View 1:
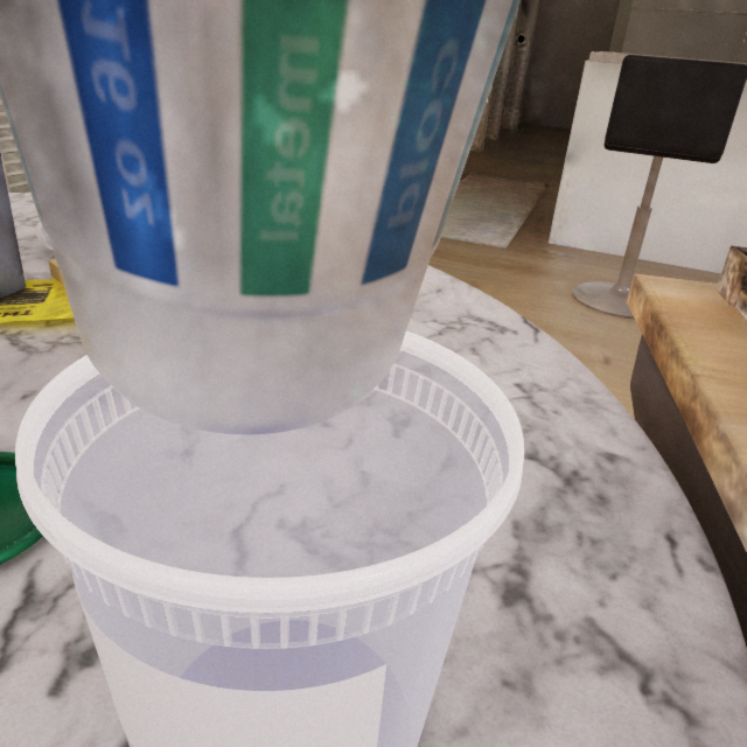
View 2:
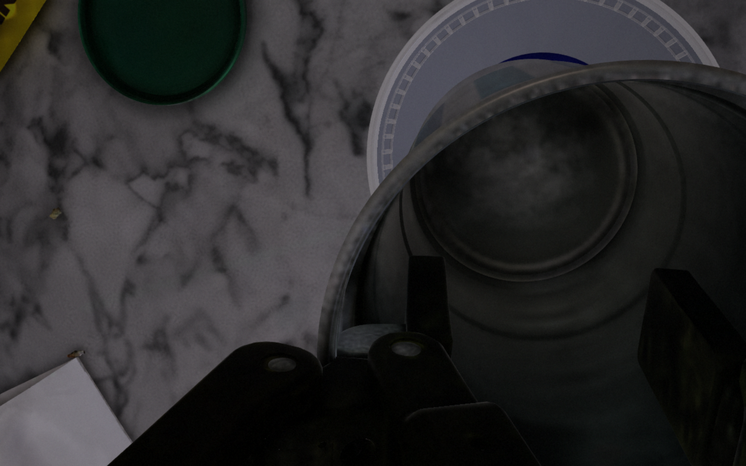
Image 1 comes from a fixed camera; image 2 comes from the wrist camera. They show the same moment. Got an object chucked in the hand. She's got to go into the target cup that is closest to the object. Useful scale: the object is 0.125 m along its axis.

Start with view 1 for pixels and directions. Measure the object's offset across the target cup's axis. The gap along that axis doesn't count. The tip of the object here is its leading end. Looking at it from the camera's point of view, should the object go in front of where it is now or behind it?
behind
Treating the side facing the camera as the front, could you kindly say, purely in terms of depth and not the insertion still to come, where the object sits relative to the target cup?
In front of it
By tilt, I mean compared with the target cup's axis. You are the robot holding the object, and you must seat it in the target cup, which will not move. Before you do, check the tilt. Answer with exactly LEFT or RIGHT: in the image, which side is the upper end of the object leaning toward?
RIGHT
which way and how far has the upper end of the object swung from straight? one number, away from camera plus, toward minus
-14°
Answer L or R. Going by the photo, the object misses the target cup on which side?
L
